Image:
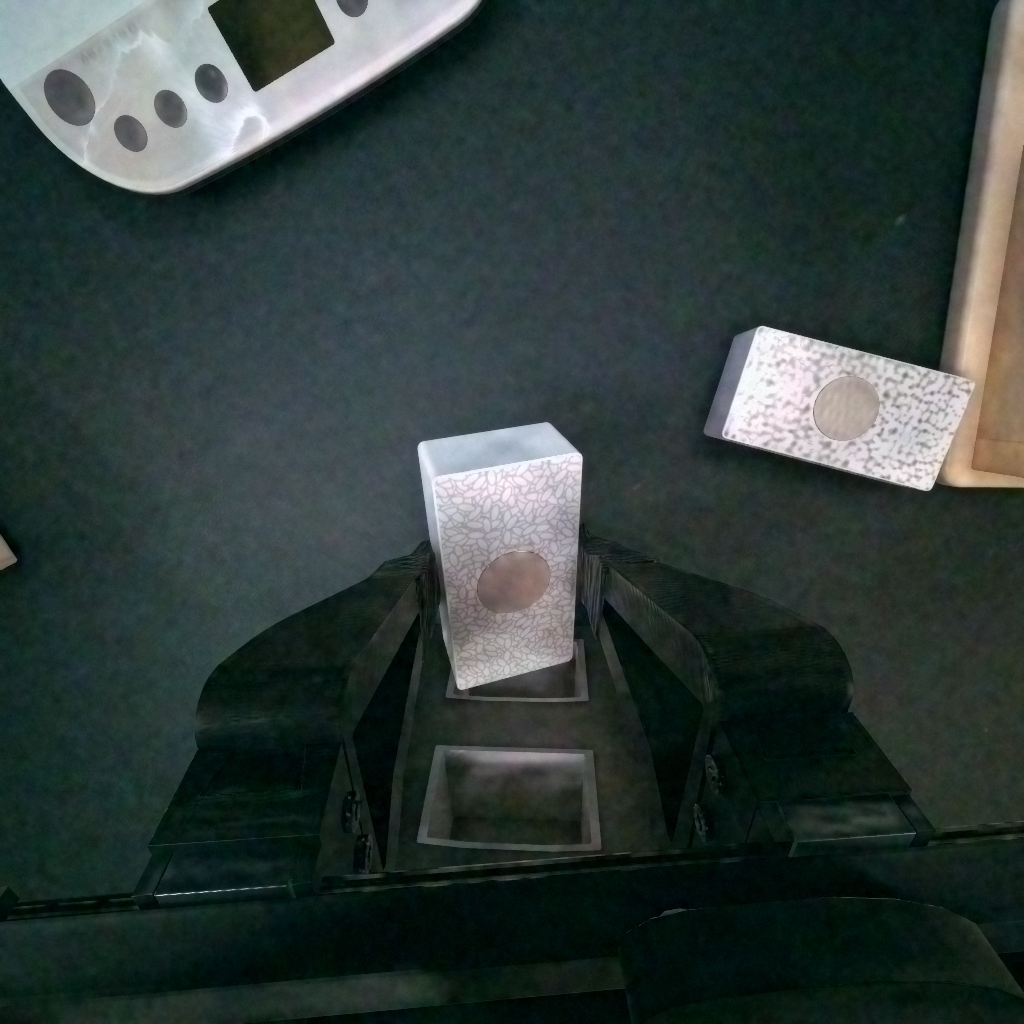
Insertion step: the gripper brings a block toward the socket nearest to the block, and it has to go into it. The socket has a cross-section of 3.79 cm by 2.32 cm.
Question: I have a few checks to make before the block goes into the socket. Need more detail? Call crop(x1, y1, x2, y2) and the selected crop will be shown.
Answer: crop(310, 400, 720, 810)
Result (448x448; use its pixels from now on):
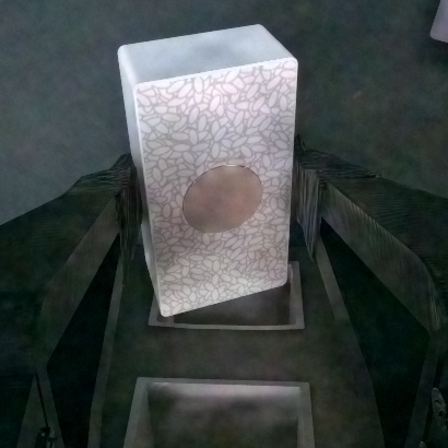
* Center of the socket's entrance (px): [227, 292]
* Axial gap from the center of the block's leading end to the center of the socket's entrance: 4.5 mm
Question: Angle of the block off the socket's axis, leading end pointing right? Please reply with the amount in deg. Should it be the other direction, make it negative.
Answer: 0.1
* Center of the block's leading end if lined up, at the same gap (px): [227, 281]
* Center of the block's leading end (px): [215, 274]
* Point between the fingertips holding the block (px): [213, 159]
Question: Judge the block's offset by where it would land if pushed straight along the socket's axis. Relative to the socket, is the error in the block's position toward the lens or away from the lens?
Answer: Away from the lens
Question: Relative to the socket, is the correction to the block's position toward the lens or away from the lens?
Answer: Toward the lens
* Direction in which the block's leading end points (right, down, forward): [0.03, 0.85, 0.53]
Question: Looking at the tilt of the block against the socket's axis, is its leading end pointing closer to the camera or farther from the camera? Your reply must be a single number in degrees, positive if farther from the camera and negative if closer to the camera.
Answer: 1.1
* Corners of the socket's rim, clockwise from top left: [167, 262], [291, 264], [296, 326], [155, 323]
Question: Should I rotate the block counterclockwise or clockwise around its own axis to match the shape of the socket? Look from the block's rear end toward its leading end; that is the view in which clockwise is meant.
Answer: Clockwise
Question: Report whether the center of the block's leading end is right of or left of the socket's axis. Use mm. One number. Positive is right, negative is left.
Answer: -3.3
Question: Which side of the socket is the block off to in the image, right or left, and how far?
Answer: Left, 3.3 mm
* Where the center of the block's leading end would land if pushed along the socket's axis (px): [215, 285]
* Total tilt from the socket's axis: 1.1°
